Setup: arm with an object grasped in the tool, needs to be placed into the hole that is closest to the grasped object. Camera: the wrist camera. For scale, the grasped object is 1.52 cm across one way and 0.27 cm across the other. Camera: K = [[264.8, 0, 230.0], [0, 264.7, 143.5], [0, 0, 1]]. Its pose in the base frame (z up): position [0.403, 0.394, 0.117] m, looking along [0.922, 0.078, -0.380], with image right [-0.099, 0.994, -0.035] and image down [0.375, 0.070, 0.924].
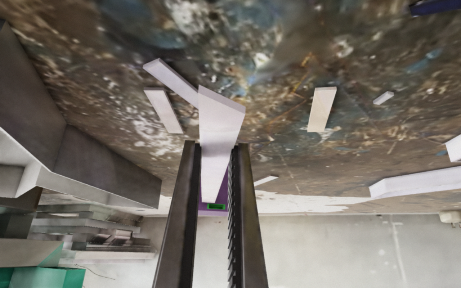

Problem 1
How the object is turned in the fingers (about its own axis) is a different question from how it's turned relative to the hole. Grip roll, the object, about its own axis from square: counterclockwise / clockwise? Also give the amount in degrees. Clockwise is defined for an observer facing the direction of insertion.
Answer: Clockwise, 1 degree

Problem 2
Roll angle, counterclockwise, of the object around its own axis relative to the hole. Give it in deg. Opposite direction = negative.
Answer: 0

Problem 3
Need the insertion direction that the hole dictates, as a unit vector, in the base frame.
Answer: [1.00, 0.00, 0.00]

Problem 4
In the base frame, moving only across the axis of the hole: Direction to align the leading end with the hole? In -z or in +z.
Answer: +z

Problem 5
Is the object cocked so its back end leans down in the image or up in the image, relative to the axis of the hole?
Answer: Down

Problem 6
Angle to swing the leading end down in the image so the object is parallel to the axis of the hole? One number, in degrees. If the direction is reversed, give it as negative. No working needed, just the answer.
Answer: 3

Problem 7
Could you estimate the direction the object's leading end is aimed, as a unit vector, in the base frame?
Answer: [1.00, 0.00, -0.05]

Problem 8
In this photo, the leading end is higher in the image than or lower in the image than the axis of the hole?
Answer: Higher

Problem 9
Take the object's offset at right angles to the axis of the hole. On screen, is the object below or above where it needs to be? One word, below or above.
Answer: above

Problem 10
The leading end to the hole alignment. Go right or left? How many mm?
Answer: Right, 10 mm

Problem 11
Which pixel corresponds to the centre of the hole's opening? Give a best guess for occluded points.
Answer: (216, 206)

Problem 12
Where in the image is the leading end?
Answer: (208, 201)

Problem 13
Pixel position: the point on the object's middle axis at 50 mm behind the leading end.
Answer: (209, 195)

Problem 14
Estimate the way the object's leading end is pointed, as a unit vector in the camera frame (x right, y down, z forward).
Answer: [-0.10, 0.33, 0.94]

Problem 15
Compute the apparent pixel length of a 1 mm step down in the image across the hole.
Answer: 0.9

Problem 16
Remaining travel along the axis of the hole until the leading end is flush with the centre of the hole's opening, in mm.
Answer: Can't tell exactly when looking along the axis: roughly 0 to 26 mm. A look from the side would help.

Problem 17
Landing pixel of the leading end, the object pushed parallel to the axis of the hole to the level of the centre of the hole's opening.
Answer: (208, 202)
